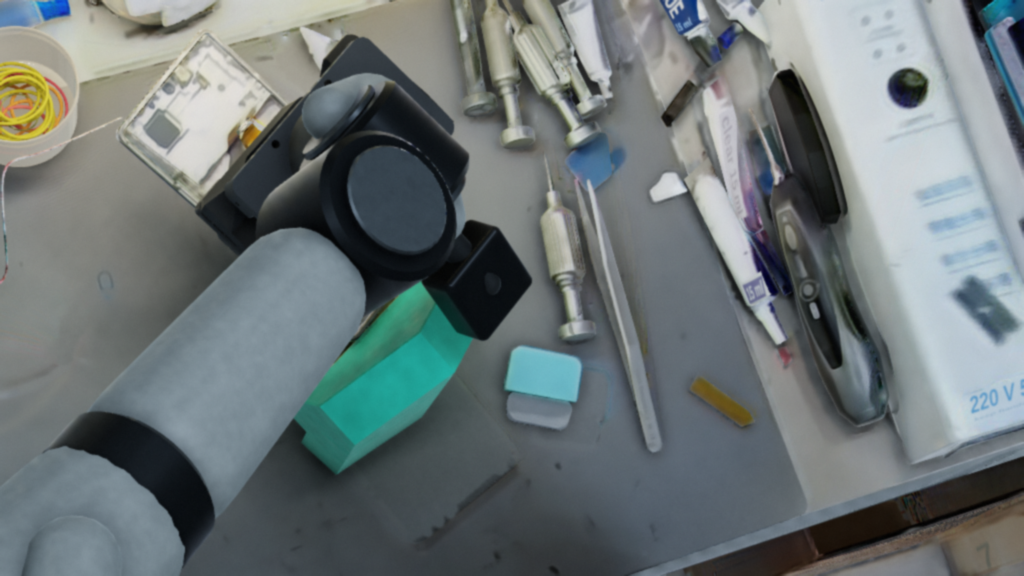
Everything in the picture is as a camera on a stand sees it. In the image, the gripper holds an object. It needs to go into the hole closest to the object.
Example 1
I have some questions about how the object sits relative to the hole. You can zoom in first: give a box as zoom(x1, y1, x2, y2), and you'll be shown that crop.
zoom(120, 0, 630, 510)
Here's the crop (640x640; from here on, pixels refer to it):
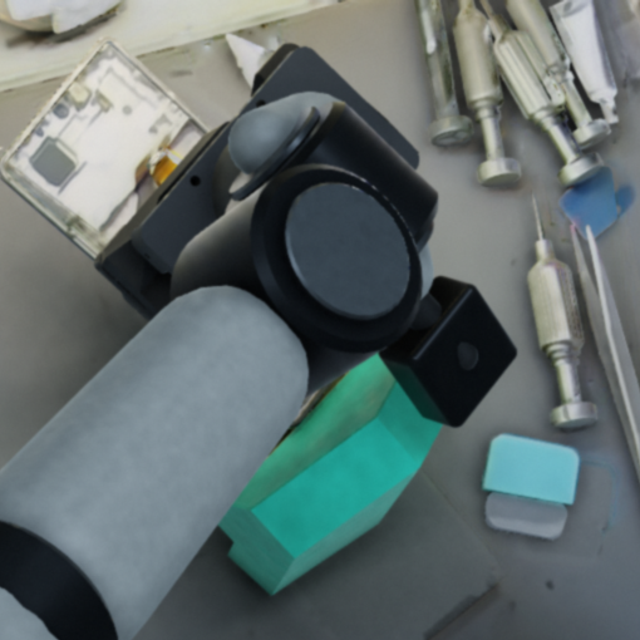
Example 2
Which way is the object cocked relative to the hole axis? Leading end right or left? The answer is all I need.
Right
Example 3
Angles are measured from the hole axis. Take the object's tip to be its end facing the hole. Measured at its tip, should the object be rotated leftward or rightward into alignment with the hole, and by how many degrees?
Leftward, 7°
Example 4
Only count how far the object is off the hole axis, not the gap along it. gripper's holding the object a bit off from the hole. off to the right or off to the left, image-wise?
to the right
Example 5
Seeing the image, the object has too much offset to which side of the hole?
The right
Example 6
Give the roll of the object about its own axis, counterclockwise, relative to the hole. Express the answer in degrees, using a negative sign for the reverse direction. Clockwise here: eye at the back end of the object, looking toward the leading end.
5
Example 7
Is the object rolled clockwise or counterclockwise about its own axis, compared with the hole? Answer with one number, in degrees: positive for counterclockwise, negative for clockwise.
5
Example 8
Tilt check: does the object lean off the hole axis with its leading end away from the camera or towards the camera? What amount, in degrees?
7° towards
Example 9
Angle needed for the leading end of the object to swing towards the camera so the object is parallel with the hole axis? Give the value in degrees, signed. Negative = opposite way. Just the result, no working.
-7
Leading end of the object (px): (344, 366)
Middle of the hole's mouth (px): (310, 406)
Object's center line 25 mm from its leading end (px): (299, 326)
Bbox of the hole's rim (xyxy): [246, 343, 373, 472]
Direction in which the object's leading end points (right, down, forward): [0.72, 0.65, 0.24]
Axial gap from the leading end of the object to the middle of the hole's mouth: 3 mm
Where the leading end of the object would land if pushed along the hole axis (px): (348, 371)
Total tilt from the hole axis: 10°
